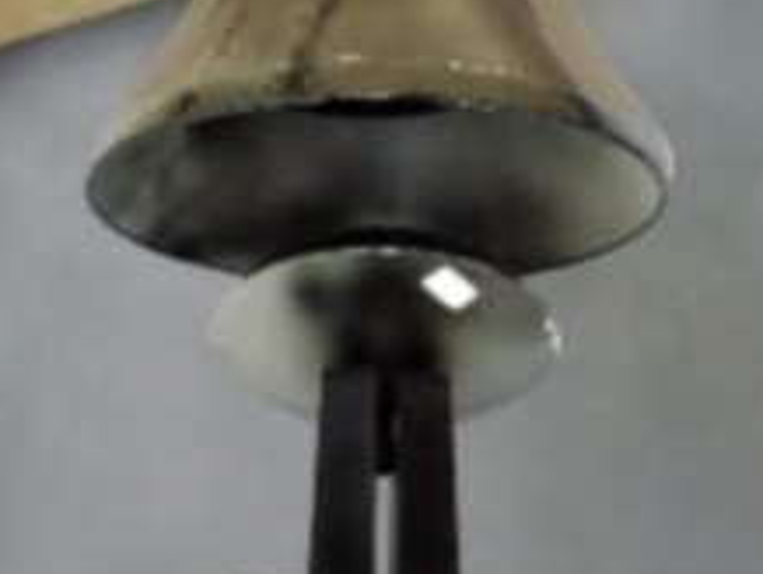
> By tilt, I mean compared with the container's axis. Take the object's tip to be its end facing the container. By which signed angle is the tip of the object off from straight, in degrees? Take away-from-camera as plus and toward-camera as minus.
+19°
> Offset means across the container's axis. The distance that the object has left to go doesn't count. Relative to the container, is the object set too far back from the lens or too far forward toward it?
Too far back from the lens, 13 mm.
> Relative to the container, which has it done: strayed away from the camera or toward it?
away
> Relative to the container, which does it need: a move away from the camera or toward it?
toward
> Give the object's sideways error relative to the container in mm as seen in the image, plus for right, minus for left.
+1 mm
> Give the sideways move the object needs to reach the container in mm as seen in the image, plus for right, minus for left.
-1 mm
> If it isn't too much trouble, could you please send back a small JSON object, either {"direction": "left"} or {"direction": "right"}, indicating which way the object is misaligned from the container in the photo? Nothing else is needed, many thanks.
{"direction": "right"}
